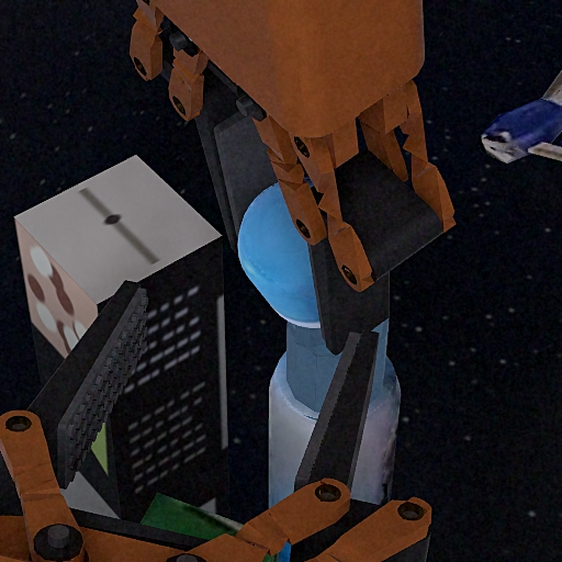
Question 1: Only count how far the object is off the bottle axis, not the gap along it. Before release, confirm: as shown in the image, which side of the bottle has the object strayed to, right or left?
Left
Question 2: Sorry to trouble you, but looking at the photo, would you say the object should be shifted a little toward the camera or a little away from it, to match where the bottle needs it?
away
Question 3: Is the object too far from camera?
No
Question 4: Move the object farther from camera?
Yes
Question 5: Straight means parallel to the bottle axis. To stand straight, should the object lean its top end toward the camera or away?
away
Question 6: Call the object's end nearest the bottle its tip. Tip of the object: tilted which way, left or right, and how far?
17° to the right
